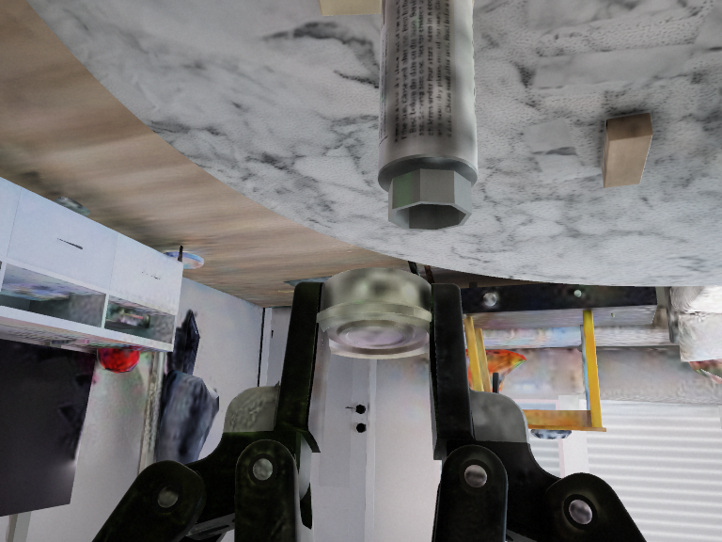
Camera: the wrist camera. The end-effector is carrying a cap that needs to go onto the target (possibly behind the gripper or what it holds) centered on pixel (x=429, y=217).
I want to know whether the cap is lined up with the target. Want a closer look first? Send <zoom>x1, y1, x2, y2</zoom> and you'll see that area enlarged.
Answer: <zoom>190, 110, 480, 400</zoom>
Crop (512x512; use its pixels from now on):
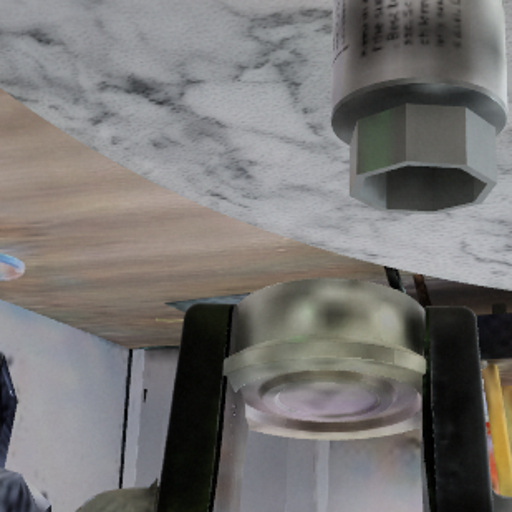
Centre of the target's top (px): [421, 190]
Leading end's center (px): [329, 319]
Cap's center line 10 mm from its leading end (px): [327, 384]
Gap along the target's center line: 23.0 mm
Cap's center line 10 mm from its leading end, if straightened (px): [327, 387]
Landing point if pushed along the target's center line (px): [331, 172]
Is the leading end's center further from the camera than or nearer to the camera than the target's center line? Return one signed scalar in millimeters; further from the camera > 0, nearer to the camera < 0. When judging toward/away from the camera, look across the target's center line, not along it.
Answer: -7.3
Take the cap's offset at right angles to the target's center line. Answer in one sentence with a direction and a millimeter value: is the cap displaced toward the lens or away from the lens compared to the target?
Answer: It is displaced 7.3 mm toward the lens.
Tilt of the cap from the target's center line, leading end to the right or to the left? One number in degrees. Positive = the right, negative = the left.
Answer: 0
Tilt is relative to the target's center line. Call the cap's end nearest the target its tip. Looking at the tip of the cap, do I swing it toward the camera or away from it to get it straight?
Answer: Toward
